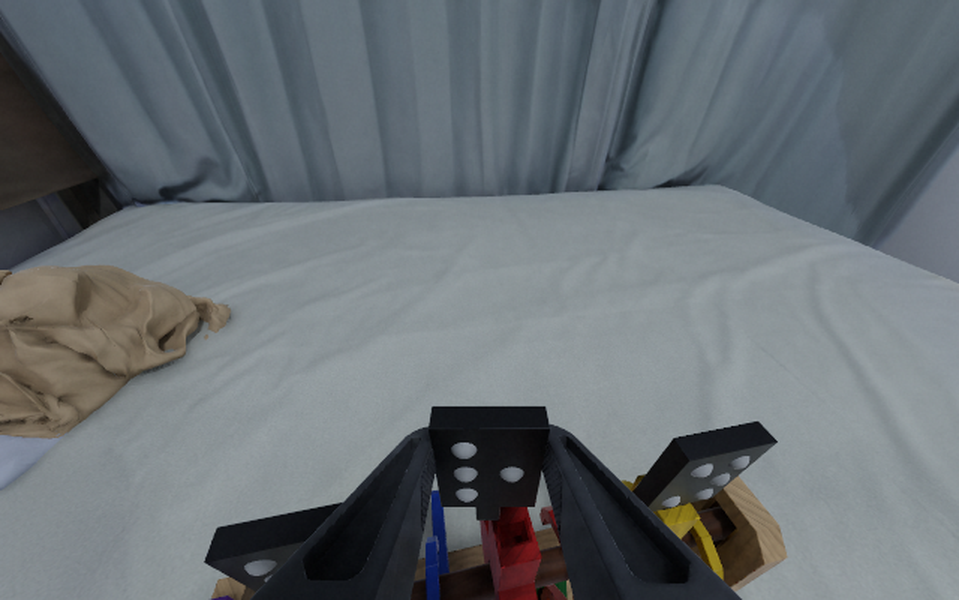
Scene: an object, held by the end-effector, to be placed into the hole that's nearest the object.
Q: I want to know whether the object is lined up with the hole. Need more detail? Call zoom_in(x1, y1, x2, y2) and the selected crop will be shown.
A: zoom_in(420, 450, 570, 600)
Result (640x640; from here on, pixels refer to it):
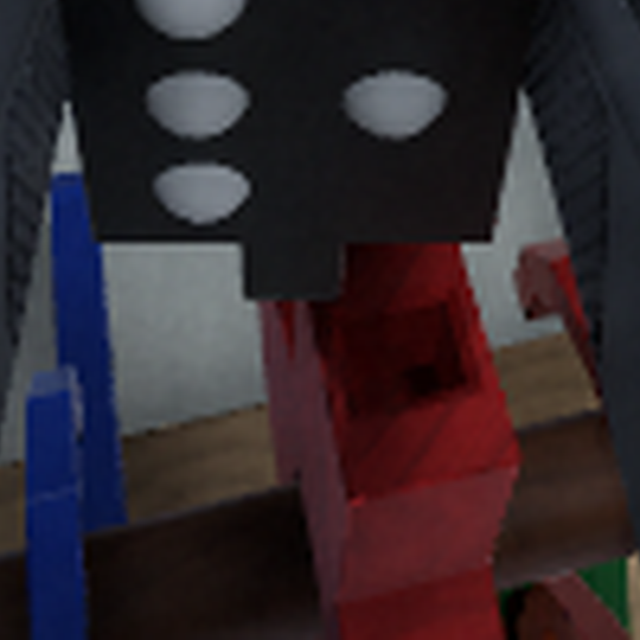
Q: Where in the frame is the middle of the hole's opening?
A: (404, 350)
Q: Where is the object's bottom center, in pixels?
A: (290, 281)
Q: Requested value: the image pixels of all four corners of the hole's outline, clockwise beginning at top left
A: (334, 315), (449, 289), (476, 386), (355, 414)
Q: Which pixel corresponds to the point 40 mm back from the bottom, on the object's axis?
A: (294, 16)
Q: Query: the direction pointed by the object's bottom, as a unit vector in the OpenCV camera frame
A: [0.01, 0.82, 0.57]
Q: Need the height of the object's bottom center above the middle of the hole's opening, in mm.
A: 3.1 mm
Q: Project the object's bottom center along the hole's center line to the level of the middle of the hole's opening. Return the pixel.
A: (289, 297)
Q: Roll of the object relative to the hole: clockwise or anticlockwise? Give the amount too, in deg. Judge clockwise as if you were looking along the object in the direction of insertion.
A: clockwise, 11°
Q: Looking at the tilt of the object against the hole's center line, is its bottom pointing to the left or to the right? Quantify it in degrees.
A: right, 1°
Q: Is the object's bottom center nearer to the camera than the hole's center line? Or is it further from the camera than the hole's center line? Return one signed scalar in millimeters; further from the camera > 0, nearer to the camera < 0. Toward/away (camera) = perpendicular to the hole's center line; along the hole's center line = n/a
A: 2.3
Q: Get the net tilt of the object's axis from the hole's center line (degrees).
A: 1°
